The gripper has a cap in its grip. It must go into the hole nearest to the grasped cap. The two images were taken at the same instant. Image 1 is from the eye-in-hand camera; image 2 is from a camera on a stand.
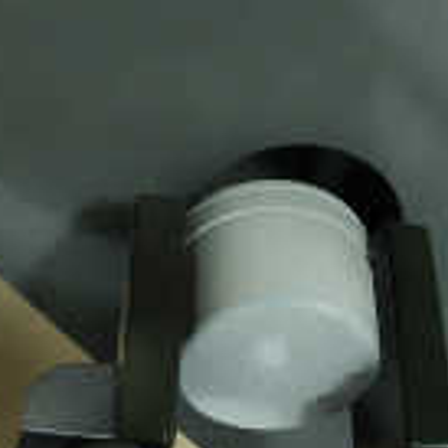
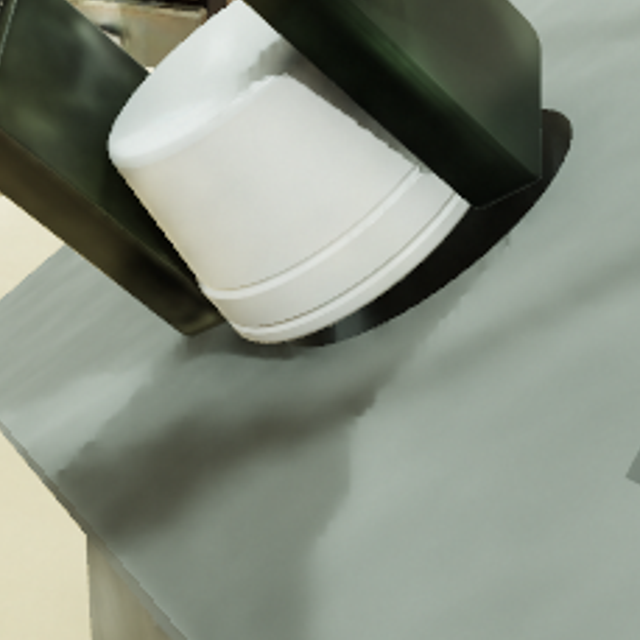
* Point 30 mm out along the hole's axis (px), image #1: (313, 376)
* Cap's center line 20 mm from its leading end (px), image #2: (241, 81)
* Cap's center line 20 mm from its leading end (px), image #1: (275, 356)
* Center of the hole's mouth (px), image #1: (294, 240)
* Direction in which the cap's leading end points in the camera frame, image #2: [0.60, 0.72, 0.35]
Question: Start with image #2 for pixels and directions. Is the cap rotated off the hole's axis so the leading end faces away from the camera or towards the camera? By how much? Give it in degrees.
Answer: Away, 5 degrees
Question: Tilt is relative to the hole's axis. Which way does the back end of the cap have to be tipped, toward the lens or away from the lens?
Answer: Away from the lens
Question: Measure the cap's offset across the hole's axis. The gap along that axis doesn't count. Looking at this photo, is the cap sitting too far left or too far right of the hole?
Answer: It's sitting too far left.
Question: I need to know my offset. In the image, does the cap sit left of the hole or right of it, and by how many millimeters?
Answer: Left of it, 4.9 mm
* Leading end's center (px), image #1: (266, 259)
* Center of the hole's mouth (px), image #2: (421, 224)
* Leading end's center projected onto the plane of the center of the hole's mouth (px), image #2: (381, 252)
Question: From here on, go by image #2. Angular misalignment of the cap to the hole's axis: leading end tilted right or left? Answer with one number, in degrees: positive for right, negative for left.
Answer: 1
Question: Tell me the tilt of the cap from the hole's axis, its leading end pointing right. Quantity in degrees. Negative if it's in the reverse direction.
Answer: 1
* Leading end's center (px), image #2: (362, 227)
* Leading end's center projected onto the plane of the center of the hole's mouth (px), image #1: (265, 246)
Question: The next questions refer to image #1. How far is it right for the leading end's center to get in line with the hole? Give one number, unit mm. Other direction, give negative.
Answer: 4.9
